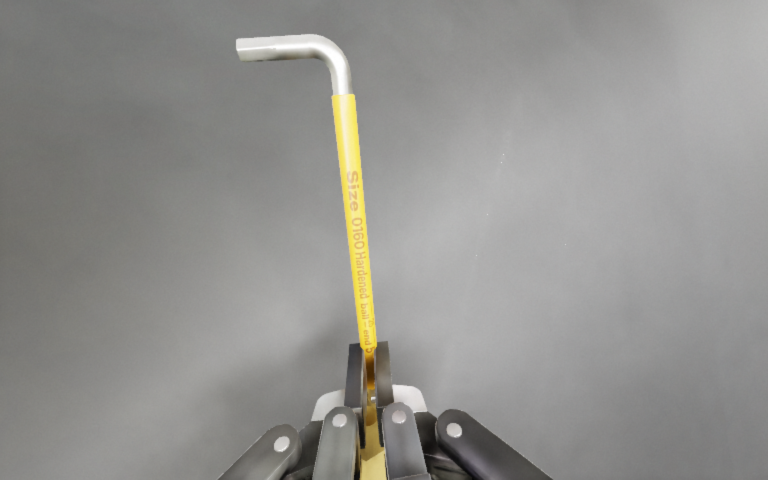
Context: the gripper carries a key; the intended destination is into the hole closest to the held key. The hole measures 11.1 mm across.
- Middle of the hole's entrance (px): [366, 415]
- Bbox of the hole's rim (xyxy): [355, 406, 378, 426]
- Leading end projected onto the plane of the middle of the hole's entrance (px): [374, 401]

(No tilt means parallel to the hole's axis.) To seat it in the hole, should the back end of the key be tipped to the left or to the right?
right

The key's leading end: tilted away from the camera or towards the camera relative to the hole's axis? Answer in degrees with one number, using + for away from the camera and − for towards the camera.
+2

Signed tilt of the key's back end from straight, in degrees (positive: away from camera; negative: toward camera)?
-2°

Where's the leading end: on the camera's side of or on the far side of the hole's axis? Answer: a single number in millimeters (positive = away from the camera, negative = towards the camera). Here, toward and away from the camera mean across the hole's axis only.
+7.9

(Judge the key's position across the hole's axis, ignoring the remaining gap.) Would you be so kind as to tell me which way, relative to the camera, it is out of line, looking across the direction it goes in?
Away from the camera
